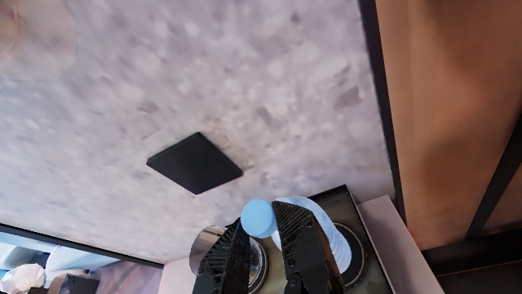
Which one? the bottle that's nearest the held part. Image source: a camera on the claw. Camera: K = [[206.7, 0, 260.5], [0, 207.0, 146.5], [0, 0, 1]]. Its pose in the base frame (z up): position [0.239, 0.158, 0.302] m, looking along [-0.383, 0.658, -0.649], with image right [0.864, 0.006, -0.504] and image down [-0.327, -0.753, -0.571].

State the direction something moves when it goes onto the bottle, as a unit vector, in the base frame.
[0.00, 0.00, -1.00]

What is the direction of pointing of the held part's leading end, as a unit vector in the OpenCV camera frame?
[0.42, 0.47, 0.78]

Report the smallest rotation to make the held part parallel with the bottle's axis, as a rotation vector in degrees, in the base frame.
[-9, -5, 0]

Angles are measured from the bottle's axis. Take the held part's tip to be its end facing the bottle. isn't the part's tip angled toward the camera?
no

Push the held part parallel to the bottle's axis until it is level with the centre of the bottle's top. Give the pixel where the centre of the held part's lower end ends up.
(266, 221)

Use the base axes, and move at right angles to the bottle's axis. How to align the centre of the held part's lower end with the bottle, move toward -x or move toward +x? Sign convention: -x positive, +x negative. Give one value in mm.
-14

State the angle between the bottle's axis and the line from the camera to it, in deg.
34

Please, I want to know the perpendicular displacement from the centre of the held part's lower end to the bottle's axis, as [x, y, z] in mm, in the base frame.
[14.0, 7.8, 0.0]

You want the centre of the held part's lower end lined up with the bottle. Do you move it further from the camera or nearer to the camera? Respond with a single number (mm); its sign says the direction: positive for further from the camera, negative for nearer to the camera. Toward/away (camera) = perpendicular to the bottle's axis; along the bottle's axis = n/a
-5

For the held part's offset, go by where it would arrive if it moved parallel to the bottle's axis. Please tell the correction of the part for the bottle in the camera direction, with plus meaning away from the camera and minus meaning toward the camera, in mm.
-5 mm

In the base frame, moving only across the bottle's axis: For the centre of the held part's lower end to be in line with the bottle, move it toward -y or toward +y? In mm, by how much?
8 mm +y

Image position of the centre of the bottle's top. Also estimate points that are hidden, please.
(280, 210)

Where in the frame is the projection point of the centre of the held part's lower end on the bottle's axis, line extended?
(276, 207)

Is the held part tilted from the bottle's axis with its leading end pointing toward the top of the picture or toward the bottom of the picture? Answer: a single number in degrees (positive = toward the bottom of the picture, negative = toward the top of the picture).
-3

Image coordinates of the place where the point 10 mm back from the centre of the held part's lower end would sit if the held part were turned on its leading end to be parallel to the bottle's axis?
(257, 215)

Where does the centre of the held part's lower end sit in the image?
(263, 219)

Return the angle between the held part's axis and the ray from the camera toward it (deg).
27

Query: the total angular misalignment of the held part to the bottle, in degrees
10

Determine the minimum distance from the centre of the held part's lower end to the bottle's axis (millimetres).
16
